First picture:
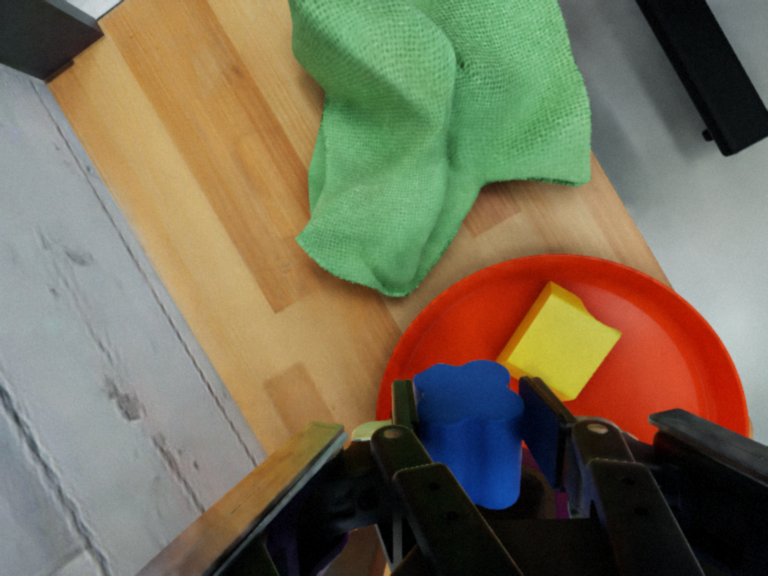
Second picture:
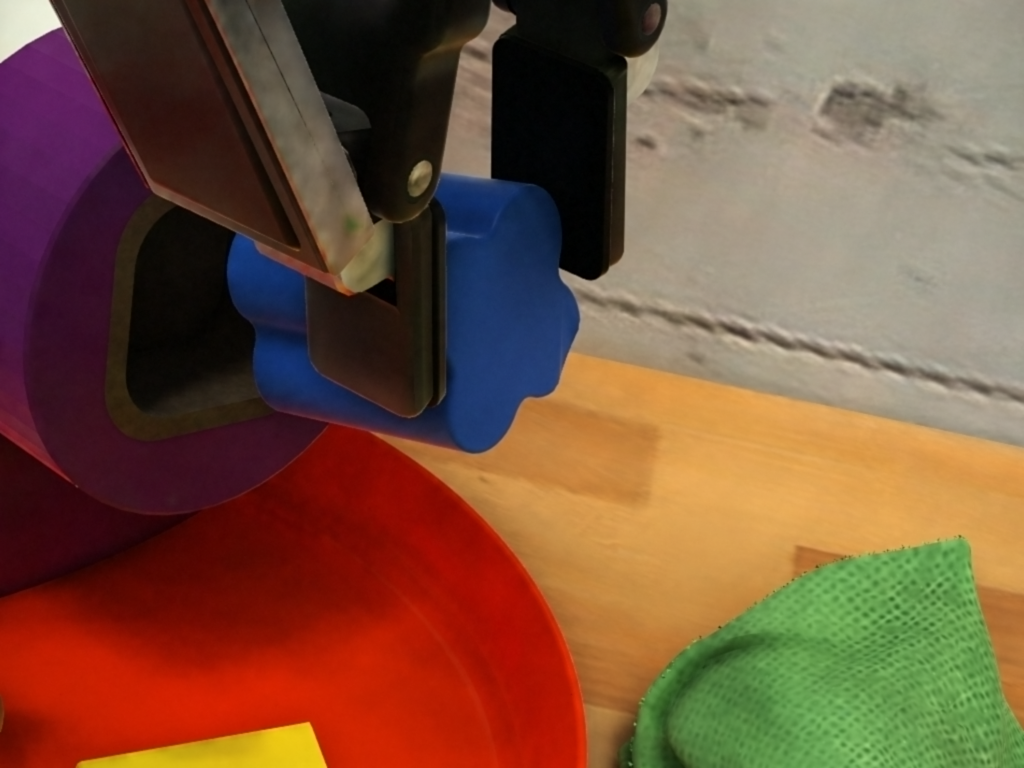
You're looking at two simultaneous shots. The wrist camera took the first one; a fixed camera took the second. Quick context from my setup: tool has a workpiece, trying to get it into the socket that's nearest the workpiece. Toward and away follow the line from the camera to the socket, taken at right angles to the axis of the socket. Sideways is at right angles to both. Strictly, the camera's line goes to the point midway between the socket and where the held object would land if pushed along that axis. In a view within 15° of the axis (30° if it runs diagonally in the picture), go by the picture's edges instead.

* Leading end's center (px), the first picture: (466, 473)
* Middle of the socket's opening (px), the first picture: (496, 490)
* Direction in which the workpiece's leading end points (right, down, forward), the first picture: [0.08, 0.91, 0.41]
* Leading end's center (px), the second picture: (310, 284)
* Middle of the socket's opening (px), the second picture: (225, 302)
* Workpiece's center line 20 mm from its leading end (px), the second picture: (406, 301)
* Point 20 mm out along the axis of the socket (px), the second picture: (302, 347)
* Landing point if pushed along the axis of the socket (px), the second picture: (288, 272)
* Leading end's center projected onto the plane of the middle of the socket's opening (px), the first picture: (463, 485)

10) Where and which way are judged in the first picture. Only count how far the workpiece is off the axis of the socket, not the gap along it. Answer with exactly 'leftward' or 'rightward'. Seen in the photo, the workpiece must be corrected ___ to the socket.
rightward

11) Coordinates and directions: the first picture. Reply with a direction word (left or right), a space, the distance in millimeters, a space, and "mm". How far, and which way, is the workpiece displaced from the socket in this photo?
left 12.4 mm

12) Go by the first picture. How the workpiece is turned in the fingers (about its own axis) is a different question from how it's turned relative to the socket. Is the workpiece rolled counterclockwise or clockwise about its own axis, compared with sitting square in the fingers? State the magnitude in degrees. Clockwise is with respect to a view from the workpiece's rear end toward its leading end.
1 degree counterclockwise

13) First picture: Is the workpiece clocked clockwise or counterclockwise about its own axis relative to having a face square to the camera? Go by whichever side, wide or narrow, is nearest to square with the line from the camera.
Counterclockwise

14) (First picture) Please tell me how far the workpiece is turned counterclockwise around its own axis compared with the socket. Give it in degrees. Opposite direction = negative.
19

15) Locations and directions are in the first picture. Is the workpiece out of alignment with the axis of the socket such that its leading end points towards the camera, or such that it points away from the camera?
Away

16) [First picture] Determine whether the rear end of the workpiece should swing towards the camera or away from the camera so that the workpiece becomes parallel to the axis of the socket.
Away
